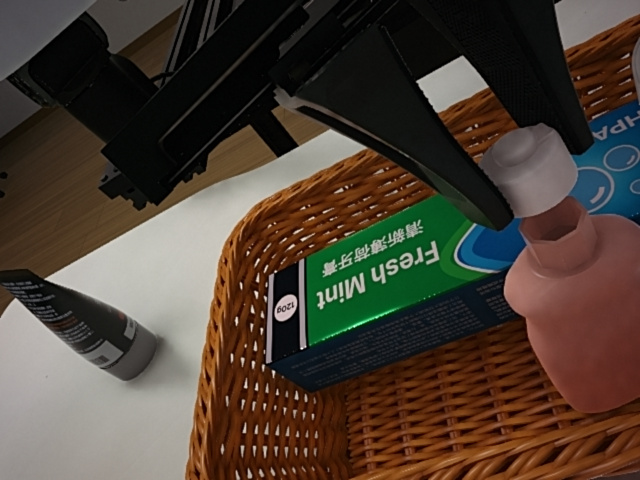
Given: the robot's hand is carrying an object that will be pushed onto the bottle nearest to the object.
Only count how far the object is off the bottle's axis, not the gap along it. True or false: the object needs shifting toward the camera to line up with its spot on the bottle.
True
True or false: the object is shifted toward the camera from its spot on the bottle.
False
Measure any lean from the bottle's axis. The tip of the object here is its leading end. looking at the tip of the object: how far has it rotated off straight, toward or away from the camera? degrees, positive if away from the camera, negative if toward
-8°
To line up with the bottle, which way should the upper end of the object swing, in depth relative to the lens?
Toward the lens
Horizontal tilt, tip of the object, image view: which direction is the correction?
Left
